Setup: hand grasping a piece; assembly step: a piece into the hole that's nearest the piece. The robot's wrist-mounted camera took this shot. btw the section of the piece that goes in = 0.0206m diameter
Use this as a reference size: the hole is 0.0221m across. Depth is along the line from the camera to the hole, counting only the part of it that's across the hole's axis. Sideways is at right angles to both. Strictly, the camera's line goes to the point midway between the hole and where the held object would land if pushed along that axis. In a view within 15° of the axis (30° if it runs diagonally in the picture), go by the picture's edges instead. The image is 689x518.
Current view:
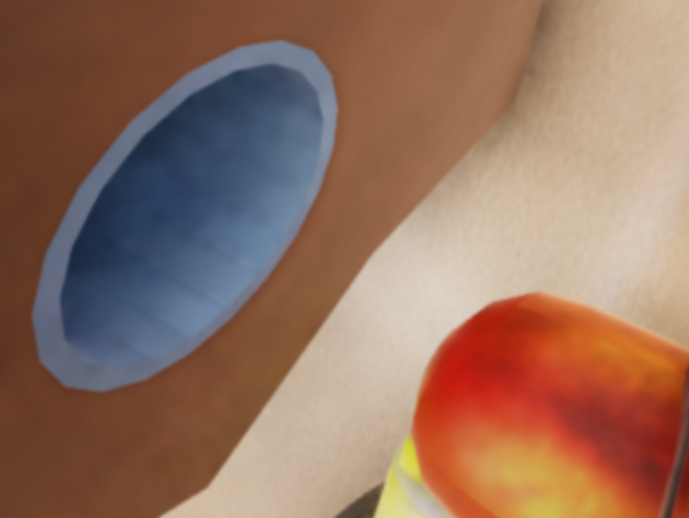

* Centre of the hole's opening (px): (211, 215)
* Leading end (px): (442, 357)
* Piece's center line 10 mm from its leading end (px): (549, 422)
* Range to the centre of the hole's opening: 6.6 cm
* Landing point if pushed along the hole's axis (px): (285, 269)

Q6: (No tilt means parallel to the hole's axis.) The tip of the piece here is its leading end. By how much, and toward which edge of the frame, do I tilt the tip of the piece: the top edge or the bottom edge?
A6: 2° toward the bottom edge

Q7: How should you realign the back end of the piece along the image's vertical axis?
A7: Tilt it up

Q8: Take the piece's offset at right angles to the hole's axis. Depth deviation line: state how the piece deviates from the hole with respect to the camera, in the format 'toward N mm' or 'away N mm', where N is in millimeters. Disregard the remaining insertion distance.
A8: away 15 mm

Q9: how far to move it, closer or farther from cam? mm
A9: closer, 15 mm

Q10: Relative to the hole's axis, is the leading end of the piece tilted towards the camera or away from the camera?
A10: Away

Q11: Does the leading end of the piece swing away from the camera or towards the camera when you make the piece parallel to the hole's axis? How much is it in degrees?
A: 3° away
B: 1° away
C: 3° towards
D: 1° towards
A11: C

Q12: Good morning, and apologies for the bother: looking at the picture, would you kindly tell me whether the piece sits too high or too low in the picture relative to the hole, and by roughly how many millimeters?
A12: Too low, by 1 mm

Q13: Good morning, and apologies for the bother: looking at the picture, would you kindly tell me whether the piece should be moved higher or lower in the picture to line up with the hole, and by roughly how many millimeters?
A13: Higher, by 1 mm
